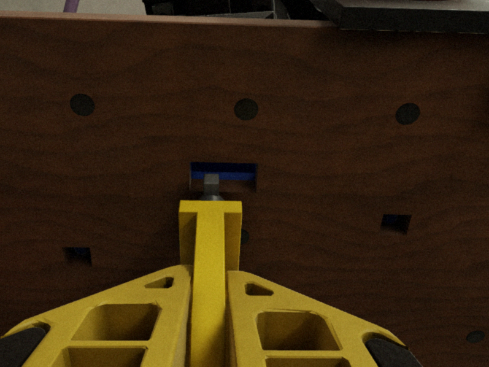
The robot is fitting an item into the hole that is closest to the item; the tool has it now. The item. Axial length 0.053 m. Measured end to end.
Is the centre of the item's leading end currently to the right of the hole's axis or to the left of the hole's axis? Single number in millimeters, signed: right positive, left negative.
-3.2
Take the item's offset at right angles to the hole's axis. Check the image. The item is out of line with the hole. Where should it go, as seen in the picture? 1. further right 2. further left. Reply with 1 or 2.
1
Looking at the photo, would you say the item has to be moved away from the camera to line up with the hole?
No
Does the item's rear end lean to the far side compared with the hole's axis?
yes
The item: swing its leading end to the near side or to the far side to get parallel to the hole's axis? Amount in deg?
far side, 6°
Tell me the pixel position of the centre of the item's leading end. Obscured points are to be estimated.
[211, 196]
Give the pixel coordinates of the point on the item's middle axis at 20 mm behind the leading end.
[209, 254]
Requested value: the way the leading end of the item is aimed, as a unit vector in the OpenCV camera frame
[-0.02, -0.54, 0.84]
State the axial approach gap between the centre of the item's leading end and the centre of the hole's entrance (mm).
1.5 mm
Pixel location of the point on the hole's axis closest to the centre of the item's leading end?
[223, 180]
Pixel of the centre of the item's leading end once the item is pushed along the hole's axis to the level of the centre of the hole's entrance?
[211, 193]
